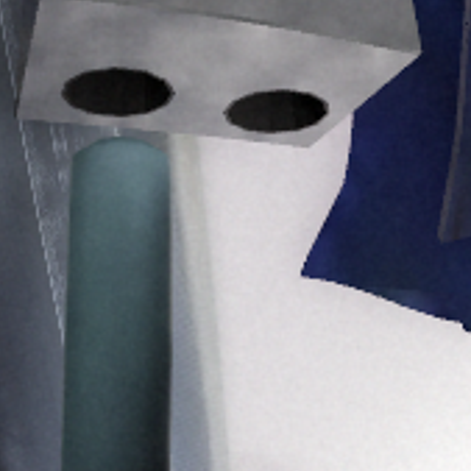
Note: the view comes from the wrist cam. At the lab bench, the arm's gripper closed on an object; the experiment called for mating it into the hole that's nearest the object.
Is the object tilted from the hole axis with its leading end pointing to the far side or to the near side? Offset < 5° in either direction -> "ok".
ok
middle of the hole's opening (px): [117, 93]
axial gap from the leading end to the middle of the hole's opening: 13.2 mm
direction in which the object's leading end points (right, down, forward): [0.02, -0.97, 0.23]
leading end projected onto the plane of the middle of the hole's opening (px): [122, 82]
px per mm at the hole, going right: 5.3
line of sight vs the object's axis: 68°

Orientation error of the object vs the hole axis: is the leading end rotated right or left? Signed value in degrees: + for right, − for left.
1

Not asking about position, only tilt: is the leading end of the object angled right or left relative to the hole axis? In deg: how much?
right, 1°
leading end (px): [121, 148]
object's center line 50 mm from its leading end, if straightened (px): [118, 437]
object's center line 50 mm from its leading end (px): [114, 437]

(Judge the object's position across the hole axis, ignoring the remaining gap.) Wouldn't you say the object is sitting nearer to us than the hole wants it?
Yes

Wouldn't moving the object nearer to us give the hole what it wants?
No
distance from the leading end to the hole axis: 4.9 mm
